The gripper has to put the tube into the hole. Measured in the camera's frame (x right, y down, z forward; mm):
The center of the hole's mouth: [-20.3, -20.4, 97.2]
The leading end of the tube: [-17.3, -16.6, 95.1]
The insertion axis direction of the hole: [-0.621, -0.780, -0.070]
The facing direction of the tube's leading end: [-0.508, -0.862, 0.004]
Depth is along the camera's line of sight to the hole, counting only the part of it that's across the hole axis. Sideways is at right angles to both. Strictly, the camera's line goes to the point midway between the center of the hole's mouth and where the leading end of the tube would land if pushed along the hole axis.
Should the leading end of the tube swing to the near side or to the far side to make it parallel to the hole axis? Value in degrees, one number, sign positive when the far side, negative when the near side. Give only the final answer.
-4

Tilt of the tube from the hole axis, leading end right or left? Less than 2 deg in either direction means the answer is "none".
right

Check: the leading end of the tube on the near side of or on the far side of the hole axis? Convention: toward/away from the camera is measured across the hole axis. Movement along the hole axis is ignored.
near side
